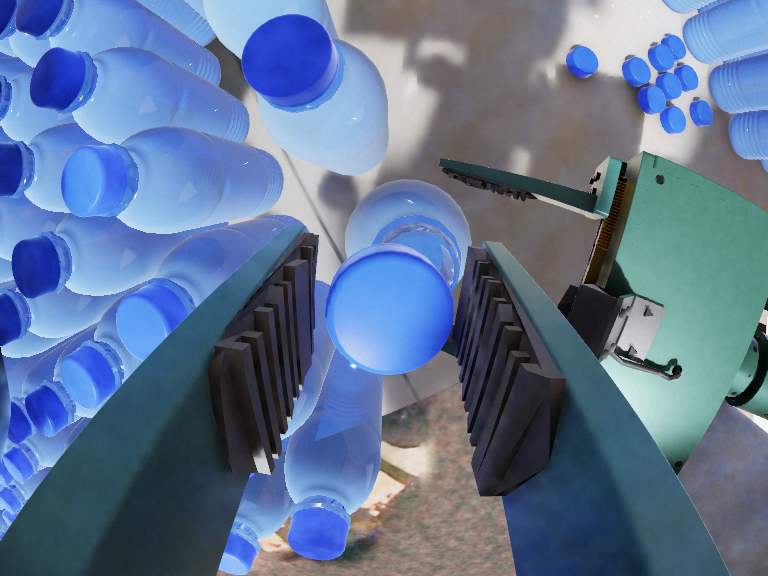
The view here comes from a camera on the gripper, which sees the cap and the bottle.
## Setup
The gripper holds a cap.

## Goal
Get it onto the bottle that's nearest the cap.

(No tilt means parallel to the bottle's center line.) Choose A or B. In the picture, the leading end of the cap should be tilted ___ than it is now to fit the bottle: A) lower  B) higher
B
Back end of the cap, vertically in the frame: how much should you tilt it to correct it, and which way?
2.7°, down
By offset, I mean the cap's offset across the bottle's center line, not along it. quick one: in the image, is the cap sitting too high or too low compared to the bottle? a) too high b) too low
b
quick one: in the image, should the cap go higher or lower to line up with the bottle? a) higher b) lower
a
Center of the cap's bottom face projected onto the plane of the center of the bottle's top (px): (387, 284)
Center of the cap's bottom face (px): (387, 301)
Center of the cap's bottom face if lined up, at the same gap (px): (424, 286)
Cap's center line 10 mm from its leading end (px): (389, 313)
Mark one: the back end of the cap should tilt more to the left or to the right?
left
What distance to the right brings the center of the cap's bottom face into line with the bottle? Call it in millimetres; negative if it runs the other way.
9.1
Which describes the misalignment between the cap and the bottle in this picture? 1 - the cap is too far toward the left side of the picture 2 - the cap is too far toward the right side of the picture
1
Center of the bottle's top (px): (419, 271)
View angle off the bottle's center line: 13.1°
